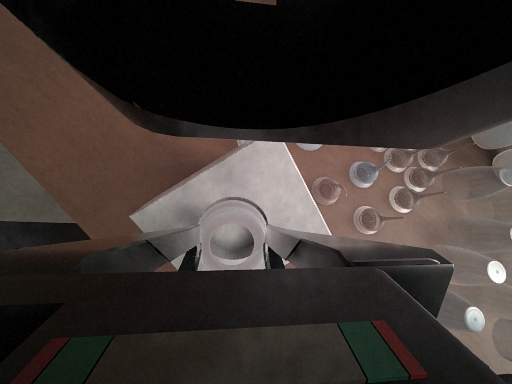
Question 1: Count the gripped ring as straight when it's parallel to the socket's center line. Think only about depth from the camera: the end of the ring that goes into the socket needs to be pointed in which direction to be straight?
Toward the camera
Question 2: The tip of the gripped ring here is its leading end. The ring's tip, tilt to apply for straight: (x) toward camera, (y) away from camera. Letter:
x
